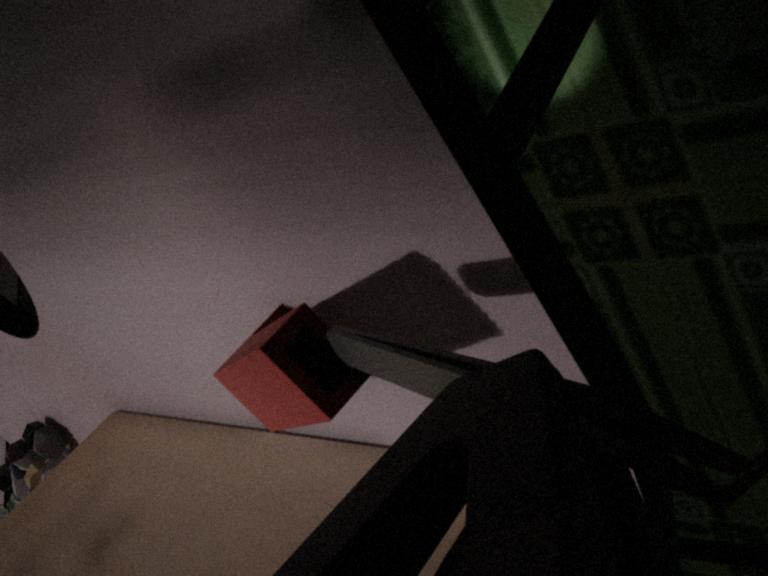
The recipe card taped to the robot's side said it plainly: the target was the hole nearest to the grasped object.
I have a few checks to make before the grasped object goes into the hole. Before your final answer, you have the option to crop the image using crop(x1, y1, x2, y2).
crop(270, 270, 410, 410)
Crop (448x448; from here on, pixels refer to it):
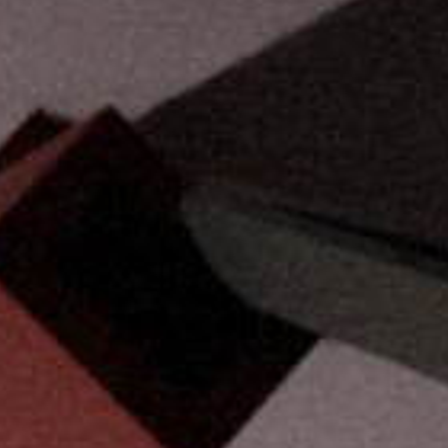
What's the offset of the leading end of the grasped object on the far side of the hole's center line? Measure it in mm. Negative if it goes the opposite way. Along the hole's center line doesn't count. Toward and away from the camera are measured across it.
3.7
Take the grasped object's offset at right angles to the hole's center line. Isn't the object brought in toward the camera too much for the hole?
No
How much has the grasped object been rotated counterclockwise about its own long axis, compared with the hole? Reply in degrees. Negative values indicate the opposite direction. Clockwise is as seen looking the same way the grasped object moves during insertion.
-9.4
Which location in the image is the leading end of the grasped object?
(212, 234)
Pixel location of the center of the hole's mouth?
(154, 291)
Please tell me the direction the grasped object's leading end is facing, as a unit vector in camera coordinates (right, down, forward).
[-0.44, -0.07, 0.90]
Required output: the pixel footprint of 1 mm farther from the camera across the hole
15.6
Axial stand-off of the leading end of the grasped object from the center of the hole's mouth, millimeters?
3.3 mm
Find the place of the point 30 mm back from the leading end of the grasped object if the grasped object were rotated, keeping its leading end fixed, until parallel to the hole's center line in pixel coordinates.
(403, 150)
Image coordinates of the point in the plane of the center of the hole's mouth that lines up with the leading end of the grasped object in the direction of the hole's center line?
(195, 241)
